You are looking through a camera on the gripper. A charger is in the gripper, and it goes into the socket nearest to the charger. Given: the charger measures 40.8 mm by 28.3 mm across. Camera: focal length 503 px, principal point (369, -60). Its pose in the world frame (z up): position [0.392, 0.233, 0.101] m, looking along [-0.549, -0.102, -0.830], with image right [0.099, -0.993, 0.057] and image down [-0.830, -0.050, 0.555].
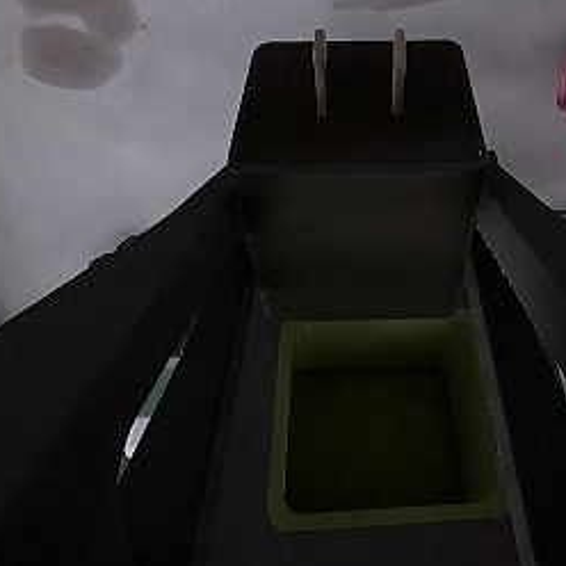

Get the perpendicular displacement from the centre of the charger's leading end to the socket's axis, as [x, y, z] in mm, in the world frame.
[0.0, -7.1, 21.5]
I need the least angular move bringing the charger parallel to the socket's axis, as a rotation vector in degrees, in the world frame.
[0, -1, -6]
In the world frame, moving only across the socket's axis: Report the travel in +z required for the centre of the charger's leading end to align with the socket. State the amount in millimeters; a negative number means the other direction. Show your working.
Move right ≈ 14.1 mm, along [0.00, -0.94, 0.35]
Move away from the camera ≈ -17.8 mm, along [0.00, -0.35, -0.94]
z: 14.1 × 0.35 + -17.8 × -0.94 = 21.7 mm
Answer: 21.7
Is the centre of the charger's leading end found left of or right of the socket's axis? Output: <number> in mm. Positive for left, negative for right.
14.1
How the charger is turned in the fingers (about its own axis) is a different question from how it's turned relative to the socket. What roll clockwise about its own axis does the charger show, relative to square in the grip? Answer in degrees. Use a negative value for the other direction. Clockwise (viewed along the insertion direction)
0
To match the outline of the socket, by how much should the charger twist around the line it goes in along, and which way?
Anticlockwise, 2°.
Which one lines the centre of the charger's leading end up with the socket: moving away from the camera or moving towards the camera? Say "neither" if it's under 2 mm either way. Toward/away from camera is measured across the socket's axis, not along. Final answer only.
Towards
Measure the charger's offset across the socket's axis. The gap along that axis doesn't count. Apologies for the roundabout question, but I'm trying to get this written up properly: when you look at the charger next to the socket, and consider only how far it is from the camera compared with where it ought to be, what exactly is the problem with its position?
It's too far from the camera
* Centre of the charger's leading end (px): (360, 248)
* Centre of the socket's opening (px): (387, 403)
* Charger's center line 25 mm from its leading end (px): (359, 185)
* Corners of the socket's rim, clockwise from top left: (293, 322), (468, 318), (501, 501), (281, 515)
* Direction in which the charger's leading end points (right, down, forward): [0.00, 0.84, 0.54]
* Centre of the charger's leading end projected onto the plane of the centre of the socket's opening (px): (352, 293)
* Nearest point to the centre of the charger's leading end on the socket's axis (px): (401, 364)
